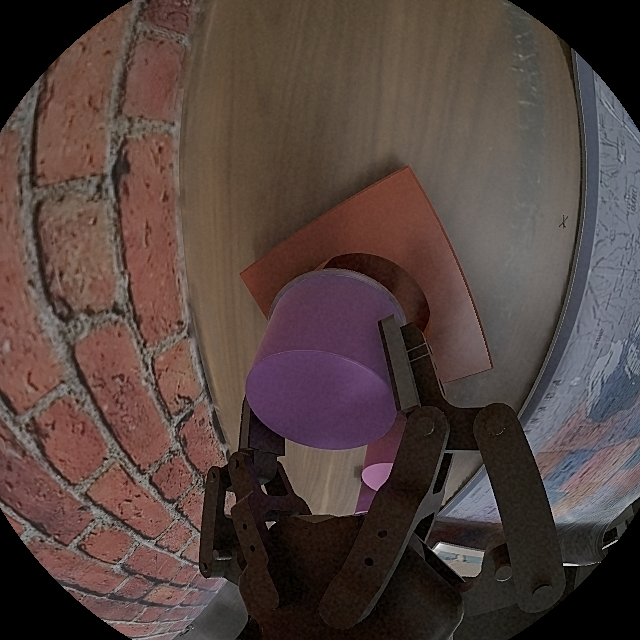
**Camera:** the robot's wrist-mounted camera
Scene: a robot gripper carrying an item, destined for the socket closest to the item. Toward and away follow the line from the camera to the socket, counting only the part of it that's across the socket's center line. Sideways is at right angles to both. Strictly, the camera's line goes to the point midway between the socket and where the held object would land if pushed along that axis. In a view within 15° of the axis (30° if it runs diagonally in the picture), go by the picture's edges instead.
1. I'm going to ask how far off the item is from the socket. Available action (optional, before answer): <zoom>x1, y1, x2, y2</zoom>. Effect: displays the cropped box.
<zoom>220, 160, 500, 440</zoom>
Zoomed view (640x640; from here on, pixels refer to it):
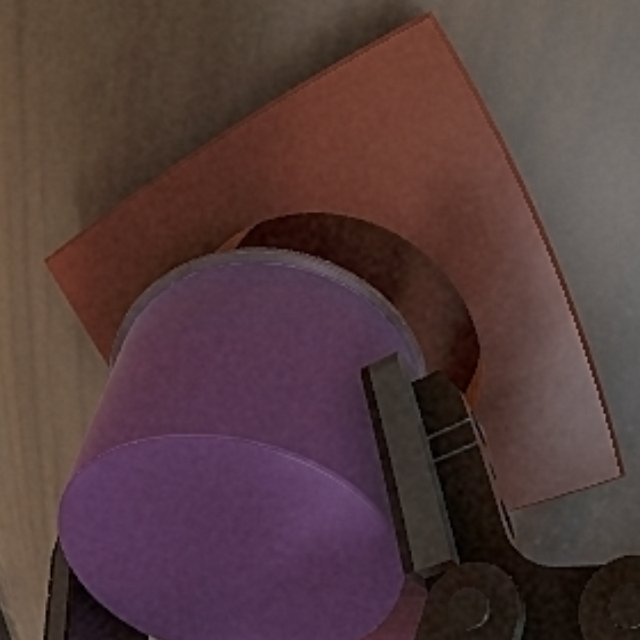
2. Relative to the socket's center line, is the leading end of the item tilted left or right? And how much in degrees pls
12° left
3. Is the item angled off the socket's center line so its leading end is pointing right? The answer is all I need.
No
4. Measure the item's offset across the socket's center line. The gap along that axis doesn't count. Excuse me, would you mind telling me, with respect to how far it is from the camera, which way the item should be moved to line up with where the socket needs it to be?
Nearer the camera
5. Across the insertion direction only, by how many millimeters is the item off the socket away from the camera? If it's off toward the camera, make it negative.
+7.1 mm
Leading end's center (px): [266, 398]
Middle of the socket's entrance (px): [322, 370]
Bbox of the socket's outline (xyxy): [180, 212, 481, 496]
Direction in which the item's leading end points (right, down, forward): [0.18, -0.52, 0.84]
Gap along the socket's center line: 13.3 mm
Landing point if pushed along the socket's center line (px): [283, 374]
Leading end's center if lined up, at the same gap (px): [308, 395]
